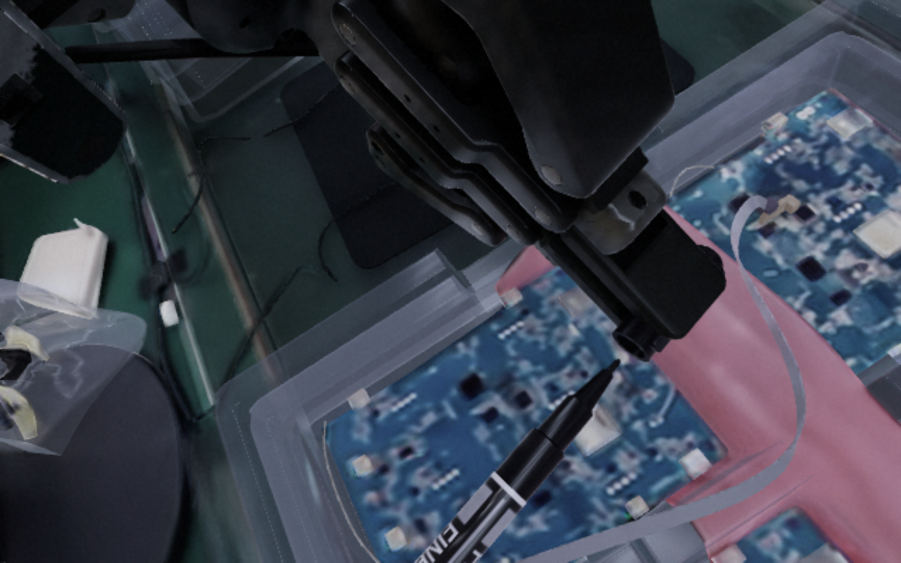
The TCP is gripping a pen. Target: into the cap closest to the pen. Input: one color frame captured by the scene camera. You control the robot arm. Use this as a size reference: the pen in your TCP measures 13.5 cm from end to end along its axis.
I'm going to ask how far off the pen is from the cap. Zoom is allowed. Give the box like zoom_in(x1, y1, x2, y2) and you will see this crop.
zoom_in(530, 310, 680, 460)
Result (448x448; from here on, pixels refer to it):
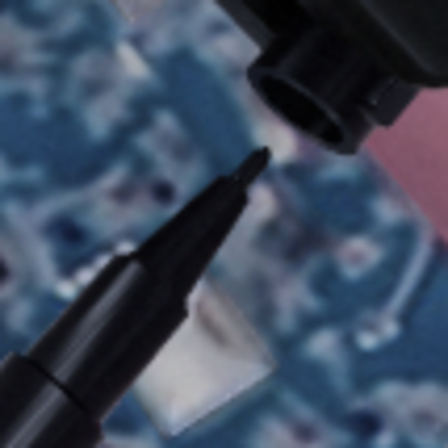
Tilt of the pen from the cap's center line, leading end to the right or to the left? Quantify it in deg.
1 deg left
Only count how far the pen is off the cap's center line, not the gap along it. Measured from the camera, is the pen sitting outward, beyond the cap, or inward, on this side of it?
Inward
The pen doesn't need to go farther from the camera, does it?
Yes, it does.
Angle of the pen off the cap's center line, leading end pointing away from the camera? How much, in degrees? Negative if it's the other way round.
0
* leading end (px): (268, 148)
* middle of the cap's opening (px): (301, 109)
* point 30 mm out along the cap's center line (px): (63, 378)
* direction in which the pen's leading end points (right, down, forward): [0.68, -0.71, 0.18]
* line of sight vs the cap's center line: 72 deg
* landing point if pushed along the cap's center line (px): (306, 105)
